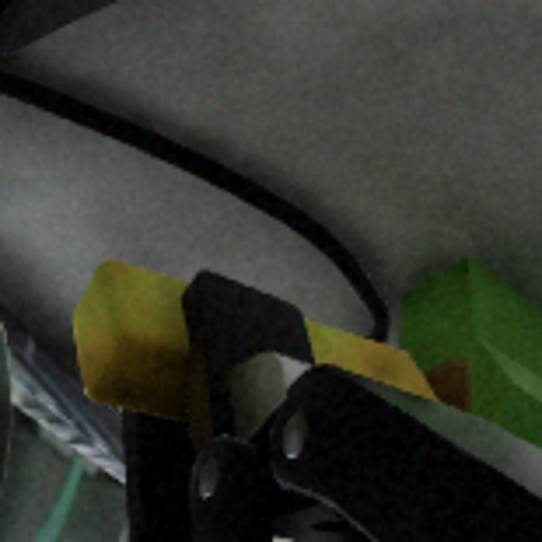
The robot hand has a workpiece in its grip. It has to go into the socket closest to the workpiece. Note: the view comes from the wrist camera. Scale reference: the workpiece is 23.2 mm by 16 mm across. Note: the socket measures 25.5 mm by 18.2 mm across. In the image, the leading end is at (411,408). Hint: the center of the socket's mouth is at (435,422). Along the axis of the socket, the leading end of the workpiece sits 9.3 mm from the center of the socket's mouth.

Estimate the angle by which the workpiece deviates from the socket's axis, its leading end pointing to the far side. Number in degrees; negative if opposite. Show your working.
If it were straight, the workpiece would be seen about 51° from end-on
It's seen about 46° from end-on
Its back end leans 51 - 46 = 5° to the near side, so its leading end points to the far side
So: 5

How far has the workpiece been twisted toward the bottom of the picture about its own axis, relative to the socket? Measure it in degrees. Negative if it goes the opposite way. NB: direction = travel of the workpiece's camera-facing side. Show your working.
Across its leading end, its midline runs from (391,432) to (431,383)
Matched to the socket, that would run from (387,420) to (436,396)
So it's rolled about 25° toward the top of the picture
So: -25

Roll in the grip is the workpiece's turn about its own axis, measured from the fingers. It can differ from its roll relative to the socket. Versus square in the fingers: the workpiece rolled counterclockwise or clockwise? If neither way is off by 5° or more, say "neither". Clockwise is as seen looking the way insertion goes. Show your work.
Across its leading end, its midline runs from (391,432) to (431,383)
Square in the fingers, that would run from (389,429) to (433,387)
So it's rolled about 8° counterclockwise
So: counterclockwise

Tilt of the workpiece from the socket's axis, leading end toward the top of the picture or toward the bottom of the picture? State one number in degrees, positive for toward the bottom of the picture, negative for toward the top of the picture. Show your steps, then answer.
Leading end at (411,408)
50 mm back along its center line: (213,357)
If it were straight, that would be at (222,307)
The difference has a component of 48.0 px toward the bottom of the picture
At about 5.52 px/mm, that's 48.0 / 5.52 = 8.7 mm
Its back end leans asin(8.7 / 50) = 10° that way, so its leading end points toward the top of the picture
So: -10

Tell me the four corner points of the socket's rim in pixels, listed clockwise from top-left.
(407,388), (464,359), (467,460), (405,484)

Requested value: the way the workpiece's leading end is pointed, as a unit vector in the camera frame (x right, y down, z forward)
[0.78, 0.23, 0.59]

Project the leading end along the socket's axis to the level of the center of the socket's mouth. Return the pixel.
(439,423)
